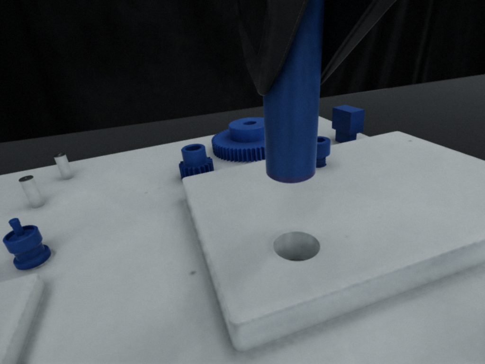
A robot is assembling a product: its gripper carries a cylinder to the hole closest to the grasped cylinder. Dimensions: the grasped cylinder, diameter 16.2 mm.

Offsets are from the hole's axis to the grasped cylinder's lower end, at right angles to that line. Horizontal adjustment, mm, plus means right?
1.3 mm
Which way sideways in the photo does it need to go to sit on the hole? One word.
right
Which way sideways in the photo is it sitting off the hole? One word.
left
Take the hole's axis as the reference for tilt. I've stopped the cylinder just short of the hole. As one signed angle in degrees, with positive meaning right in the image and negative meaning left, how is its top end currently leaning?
2°
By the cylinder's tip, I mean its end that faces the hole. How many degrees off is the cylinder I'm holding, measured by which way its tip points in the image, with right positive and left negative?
-2°
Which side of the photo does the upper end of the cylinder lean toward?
The right.
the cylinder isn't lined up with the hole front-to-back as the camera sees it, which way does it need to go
forward, toward the camera
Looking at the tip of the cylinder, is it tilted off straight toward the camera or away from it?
Away
